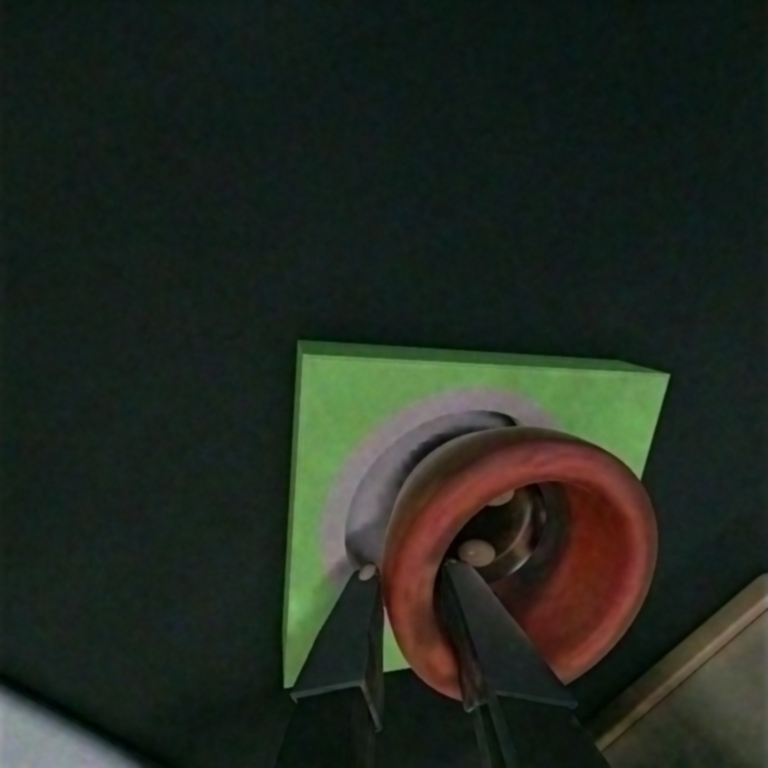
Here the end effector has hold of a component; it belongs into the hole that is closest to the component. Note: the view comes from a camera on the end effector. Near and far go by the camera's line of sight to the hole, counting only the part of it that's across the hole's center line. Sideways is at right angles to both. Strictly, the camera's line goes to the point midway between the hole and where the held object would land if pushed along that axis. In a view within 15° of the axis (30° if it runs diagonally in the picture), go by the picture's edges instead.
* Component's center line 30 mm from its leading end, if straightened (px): (534, 584)
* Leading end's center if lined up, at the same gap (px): (463, 525)

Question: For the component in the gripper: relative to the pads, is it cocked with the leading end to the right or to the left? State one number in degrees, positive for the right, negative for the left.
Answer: -14
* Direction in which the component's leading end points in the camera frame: [-0.24, -0.21, 0.95]
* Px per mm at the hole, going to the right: 3.2
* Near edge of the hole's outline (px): (395, 439)
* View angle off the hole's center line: 42 degrees
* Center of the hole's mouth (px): (460, 520)
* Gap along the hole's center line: 2 mm
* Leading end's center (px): (475, 514)

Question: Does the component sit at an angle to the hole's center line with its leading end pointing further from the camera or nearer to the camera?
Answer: Further
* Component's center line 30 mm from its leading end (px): (533, 579)
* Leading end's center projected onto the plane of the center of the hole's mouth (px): (472, 509)
